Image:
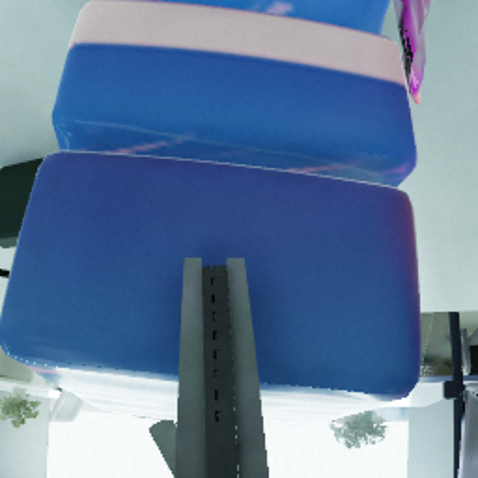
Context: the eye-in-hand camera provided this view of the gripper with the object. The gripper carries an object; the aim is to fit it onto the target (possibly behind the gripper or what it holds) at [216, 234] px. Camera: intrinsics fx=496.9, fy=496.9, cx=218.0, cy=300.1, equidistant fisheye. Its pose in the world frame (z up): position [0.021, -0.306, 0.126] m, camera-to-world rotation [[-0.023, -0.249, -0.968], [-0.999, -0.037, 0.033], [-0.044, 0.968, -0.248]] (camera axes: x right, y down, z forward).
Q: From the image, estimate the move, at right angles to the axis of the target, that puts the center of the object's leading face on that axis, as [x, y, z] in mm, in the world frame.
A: [-0.5, 0.7, 0.0]
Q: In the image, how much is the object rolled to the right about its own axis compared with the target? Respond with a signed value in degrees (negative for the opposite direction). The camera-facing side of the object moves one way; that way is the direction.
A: -4
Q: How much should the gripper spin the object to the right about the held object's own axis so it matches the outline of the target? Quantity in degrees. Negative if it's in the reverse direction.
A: 4
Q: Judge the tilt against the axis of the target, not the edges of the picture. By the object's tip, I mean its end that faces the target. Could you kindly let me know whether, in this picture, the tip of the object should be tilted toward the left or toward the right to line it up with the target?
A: The tip should be tilted toward the left.
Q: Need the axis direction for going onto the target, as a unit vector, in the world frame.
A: [0.00, 0.00, -1.00]
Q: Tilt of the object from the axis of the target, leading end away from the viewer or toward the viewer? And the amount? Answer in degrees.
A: Away, 4°
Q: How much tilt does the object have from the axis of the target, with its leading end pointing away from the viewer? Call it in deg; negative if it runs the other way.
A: 4
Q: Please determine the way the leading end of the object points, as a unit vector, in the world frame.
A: [-0.07, -0.05, -1.00]
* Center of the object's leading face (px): (217,260)
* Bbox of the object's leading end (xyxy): [59, 147, 398, 320]
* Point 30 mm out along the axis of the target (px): (213,310)
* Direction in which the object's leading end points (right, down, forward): [0.09, -0.95, 0.31]
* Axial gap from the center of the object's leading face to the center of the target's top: 11 mm
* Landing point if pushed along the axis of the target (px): (218,234)
